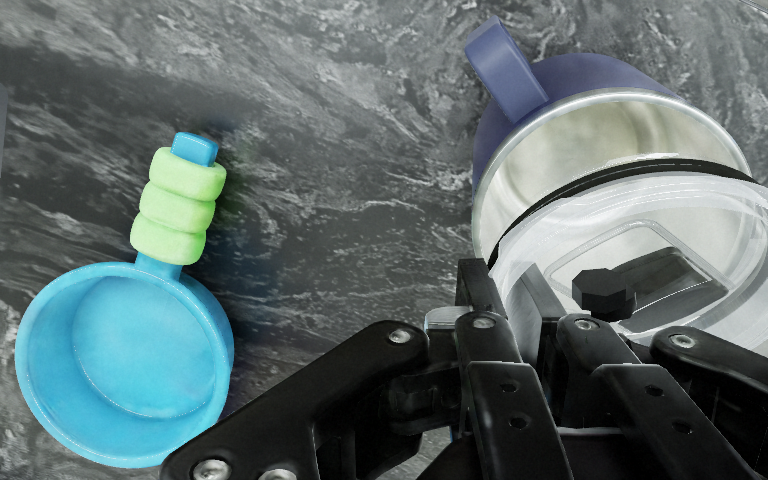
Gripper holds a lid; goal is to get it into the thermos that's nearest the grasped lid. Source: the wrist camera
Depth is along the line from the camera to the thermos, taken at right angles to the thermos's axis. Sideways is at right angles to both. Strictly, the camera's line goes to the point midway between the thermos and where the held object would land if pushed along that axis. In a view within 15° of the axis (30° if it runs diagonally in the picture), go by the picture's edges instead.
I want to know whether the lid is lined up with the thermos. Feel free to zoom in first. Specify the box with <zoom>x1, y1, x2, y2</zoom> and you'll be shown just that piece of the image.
<zoom>300, 0, 760, 460</zoom>
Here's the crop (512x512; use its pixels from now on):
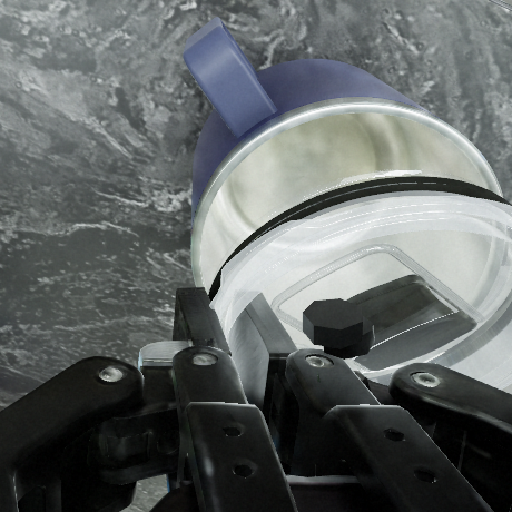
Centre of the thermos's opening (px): (342, 254)
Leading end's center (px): (355, 283)
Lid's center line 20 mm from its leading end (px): (377, 341)
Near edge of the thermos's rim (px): (281, 131)
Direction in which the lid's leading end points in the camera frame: [0.00, -0.71, 0.71]
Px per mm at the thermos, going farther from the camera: 3.0
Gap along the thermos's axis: 18.5 mm
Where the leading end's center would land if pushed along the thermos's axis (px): (341, 255)

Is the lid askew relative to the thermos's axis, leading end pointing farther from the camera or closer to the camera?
Closer

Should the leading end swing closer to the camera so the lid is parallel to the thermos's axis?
No

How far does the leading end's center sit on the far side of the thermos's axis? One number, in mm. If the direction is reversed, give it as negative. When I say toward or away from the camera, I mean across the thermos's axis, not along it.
0.4

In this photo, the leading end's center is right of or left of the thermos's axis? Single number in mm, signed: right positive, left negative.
-0.4

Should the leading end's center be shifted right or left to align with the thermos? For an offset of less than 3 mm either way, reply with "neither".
neither
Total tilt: 22°
